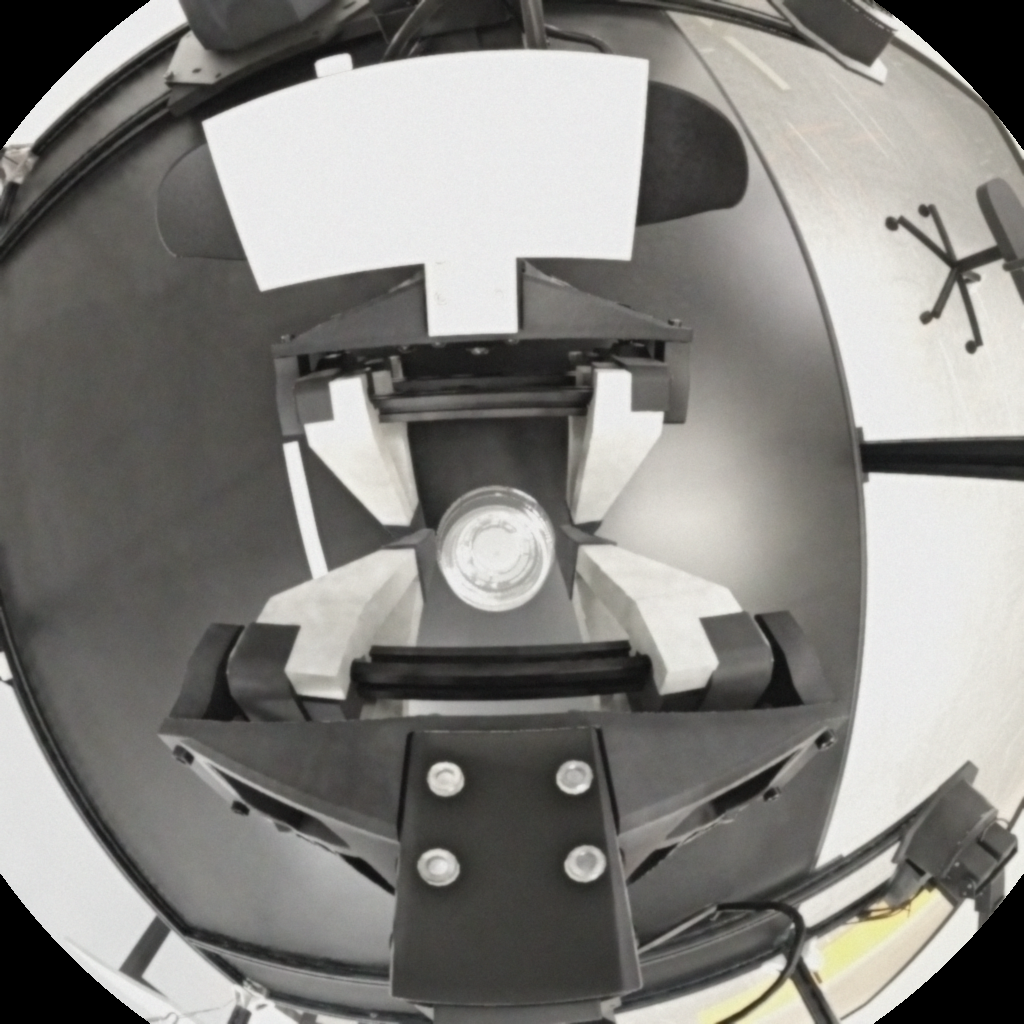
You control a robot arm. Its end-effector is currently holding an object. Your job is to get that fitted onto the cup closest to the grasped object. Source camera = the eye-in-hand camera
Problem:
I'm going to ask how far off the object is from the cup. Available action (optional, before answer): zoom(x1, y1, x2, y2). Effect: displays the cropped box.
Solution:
zoom(390, 410, 600, 620)
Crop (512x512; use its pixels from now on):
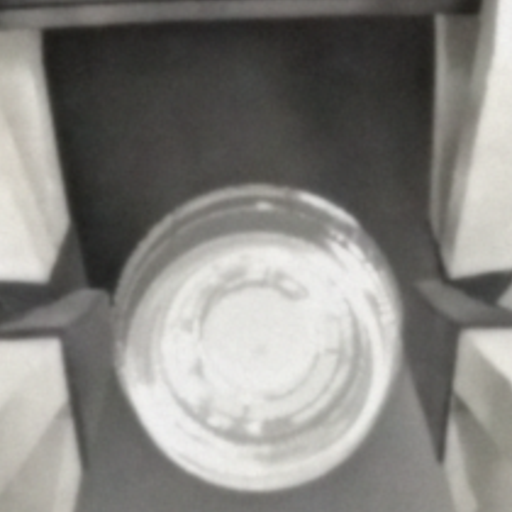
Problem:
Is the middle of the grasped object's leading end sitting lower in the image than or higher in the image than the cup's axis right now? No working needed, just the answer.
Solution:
higher
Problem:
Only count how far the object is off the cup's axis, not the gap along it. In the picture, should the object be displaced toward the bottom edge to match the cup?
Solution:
Yes
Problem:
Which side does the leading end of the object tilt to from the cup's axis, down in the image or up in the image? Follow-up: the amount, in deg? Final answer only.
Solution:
4° up
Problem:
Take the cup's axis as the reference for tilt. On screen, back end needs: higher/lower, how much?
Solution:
Higher, 4°
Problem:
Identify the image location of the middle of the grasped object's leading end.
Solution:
[257, 335]
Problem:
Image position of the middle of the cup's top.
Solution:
[257, 366]
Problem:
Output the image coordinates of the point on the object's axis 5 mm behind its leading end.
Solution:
[258, 343]
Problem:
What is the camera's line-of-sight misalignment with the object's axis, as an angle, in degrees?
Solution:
14
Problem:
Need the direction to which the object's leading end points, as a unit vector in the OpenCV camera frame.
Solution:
[-0.04, -0.17, 0.99]
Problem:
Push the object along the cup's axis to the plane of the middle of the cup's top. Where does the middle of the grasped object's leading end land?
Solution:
[258, 330]
